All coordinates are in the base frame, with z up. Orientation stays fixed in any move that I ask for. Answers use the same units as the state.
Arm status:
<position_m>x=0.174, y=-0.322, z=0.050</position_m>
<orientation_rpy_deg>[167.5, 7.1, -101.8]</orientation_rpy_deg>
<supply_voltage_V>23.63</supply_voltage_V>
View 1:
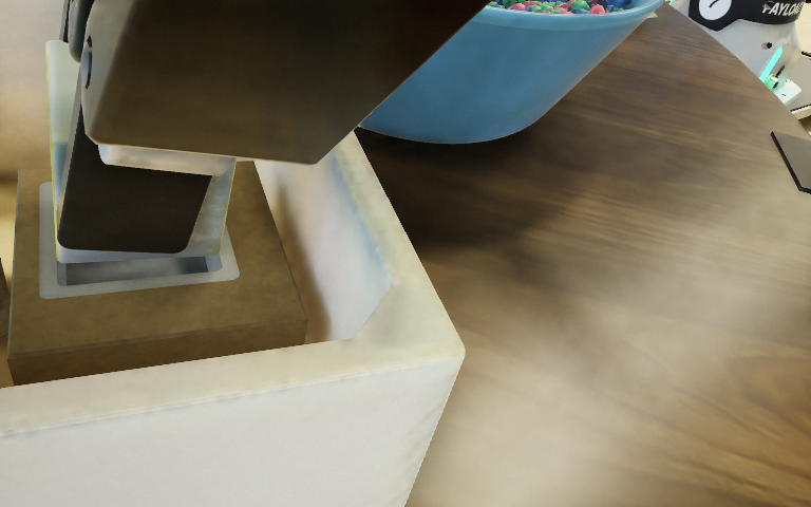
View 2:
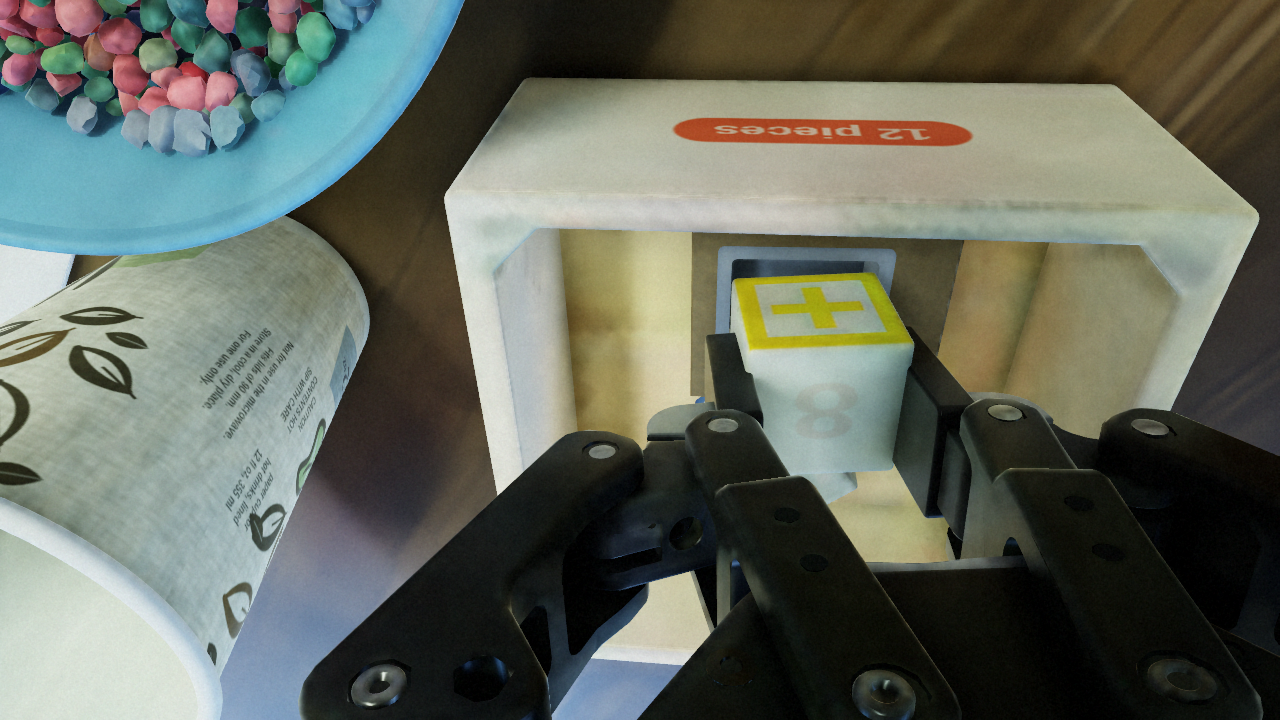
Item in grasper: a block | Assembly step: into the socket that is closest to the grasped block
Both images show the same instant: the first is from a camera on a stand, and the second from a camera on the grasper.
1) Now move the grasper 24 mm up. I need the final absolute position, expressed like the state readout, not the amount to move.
x=0.174, y=-0.322, z=0.074

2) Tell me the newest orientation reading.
[167.5, 7.1, -101.8]

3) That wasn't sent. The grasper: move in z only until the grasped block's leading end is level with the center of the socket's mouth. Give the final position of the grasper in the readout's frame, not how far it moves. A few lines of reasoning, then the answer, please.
Now at x=0.174, y=-0.322, z=0.050
Move by x=0.000, y=0.000, z=-0.005
x: 0.174 + 0.000 = 0.174
y: -0.322 + 0.000 = -0.322
z: 0.050 - 0.005 = 0.045
Answer: x=0.174, y=-0.322, z=0.045
